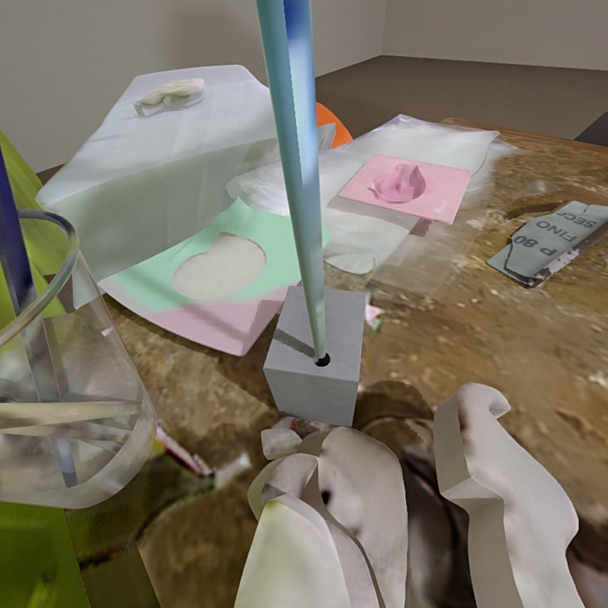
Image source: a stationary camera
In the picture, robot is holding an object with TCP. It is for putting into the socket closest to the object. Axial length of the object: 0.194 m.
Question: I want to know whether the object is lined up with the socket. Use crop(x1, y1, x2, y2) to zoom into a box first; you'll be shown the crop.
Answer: crop(280, 290, 380, 390)
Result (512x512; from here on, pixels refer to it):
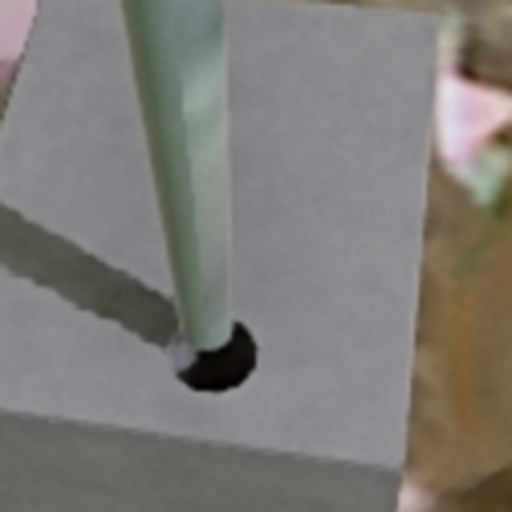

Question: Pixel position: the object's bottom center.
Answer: (206, 327)

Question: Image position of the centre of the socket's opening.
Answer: (212, 352)

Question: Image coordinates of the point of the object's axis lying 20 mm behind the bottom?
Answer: (190, 143)

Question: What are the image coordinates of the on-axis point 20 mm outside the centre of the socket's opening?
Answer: (203, 178)

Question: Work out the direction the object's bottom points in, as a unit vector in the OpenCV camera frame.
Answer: [0.09, 0.66, 0.75]

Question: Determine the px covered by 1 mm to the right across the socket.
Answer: 14.7

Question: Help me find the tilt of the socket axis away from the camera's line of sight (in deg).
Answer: 30°

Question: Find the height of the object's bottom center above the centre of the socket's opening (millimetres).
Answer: 2.4 mm

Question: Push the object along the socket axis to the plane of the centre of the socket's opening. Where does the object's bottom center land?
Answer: (207, 345)

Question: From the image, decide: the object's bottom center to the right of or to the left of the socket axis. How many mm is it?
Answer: left, 0.3 mm

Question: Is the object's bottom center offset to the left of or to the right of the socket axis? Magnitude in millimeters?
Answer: left, 0.3 mm

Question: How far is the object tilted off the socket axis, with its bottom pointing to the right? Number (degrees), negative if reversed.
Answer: 1

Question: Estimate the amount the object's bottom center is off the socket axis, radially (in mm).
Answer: 0.6 mm
